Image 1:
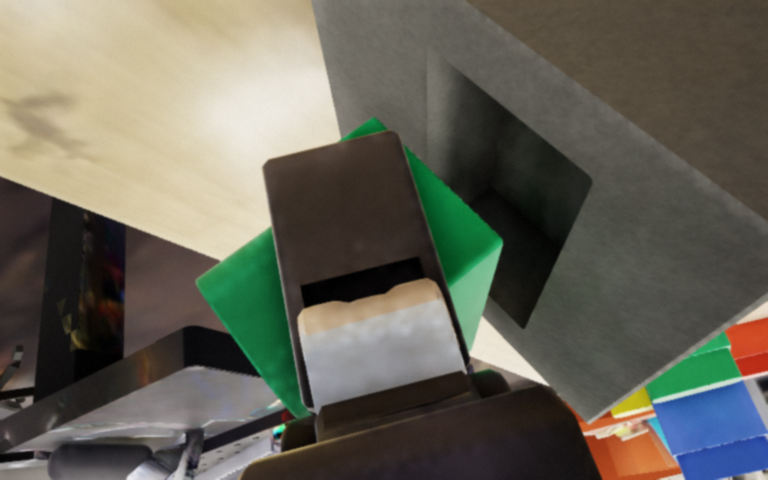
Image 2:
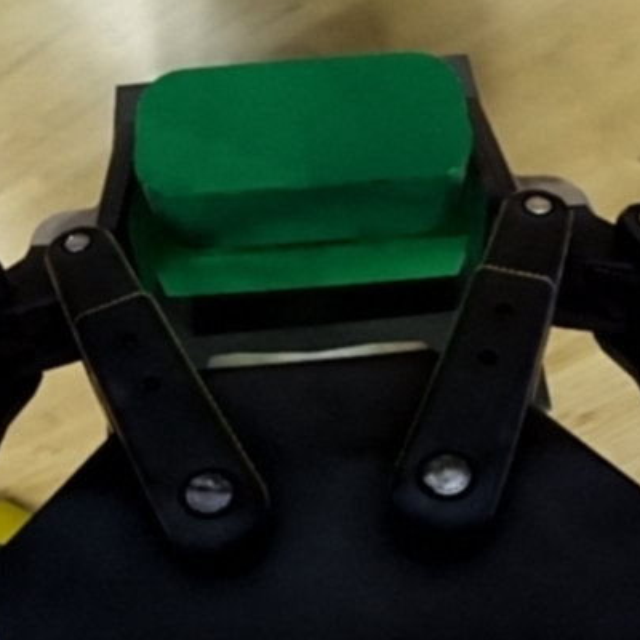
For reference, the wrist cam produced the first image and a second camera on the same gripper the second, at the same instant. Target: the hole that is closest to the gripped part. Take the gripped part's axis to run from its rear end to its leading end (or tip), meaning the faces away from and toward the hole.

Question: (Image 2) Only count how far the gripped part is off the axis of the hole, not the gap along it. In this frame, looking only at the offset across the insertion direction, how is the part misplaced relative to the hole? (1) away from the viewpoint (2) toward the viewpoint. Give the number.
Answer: 1
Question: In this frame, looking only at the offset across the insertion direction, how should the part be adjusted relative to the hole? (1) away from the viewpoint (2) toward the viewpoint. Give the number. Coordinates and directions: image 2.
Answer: 2
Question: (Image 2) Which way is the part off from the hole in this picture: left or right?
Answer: left
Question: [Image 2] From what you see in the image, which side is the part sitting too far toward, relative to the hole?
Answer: The left
